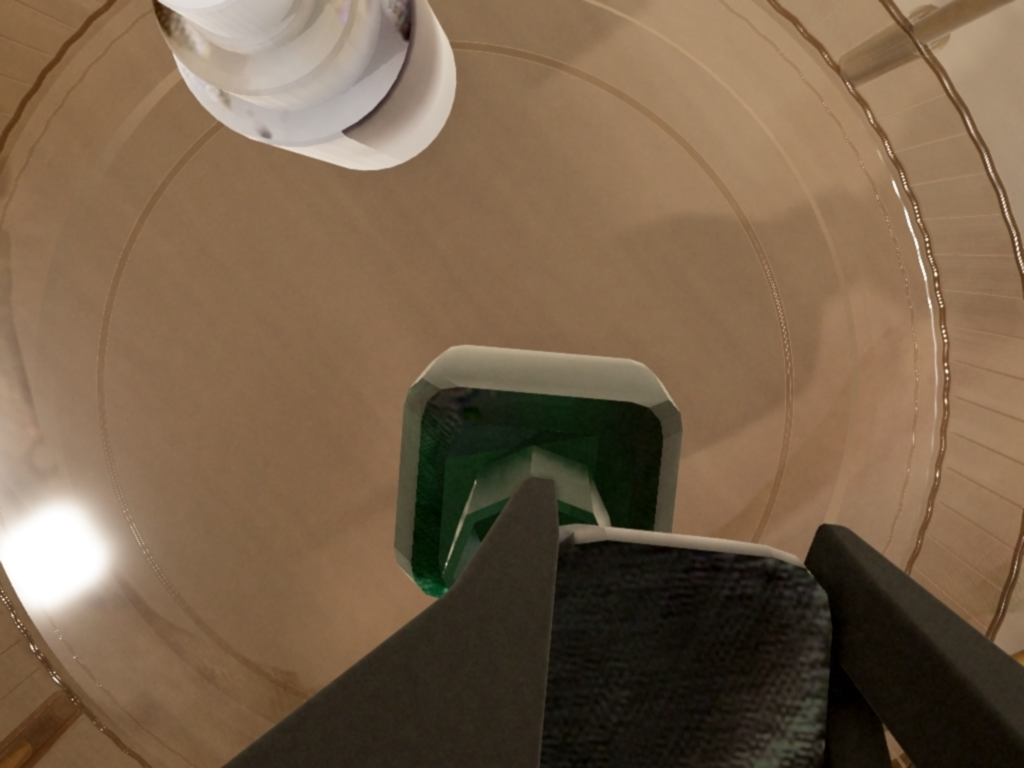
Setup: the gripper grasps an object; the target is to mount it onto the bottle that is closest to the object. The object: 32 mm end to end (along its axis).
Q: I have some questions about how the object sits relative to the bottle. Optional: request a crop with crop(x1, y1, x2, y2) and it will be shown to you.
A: crop(280, 178, 870, 768)
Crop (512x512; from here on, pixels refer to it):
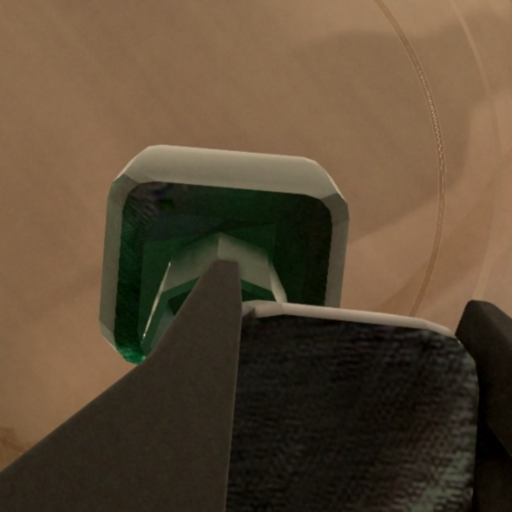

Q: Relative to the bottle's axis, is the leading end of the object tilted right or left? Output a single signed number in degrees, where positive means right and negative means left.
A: -4

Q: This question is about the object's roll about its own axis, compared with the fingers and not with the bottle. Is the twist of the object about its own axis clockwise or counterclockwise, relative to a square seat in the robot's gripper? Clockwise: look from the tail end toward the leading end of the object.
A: Counterclockwise

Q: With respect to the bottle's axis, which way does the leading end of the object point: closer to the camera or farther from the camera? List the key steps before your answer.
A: Leading end at (311, 407)
30 mm back along its center line: (343, 438)
If it were straight, that would be at (332, 510)
The difference has a component of 66.6 px closer to the camera
At about 8.5 px/mm, that's 66.6 / 8.5 = 7.8 mm
Its tail end leans asin(7.8 / 30) = 15° that way, so its leading end points farther from the camera
Answer: Farther

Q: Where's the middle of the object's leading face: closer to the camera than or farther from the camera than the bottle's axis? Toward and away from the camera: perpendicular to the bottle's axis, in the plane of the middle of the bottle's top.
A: Farther

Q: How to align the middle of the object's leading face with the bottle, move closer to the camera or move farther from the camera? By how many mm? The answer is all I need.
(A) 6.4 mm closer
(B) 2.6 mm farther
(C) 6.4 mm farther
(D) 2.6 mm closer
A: A
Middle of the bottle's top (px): (217, 345)
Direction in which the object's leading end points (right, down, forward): [0.00, 0.13, 0.99]
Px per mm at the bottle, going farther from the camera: 6.2
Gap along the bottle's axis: 11.8 mm
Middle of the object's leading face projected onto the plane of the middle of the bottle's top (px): (305, 378)
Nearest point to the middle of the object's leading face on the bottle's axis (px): (216, 371)
